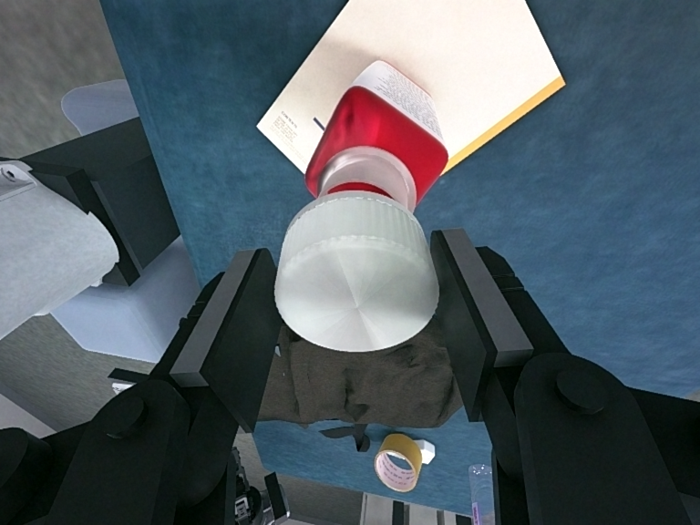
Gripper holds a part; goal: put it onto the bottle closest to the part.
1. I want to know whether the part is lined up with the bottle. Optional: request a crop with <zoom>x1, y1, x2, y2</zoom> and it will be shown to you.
<zoom>220, 90, 460, 330</zoom>
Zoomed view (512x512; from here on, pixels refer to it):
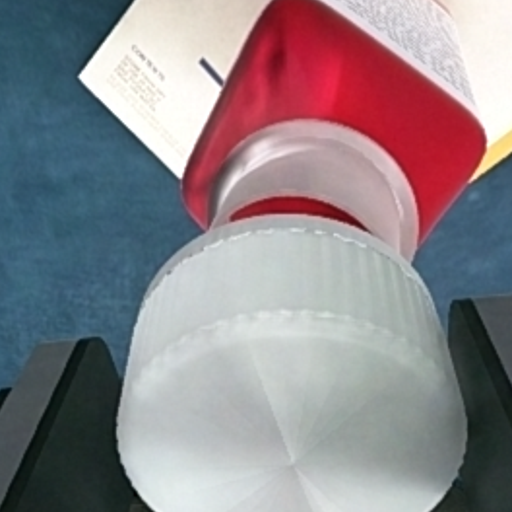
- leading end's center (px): (288, 352)
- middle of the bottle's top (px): (296, 288)
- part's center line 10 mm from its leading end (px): (289, 402)
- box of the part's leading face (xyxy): [137, 213, 438, 454]
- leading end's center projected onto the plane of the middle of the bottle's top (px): (309, 267)
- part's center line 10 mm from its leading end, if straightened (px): (276, 401)
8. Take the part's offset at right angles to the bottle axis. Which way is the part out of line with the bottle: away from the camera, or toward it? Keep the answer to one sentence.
It is out of line toward the camera.
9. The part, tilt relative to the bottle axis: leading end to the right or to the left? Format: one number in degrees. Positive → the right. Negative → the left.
-10
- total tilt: 10°
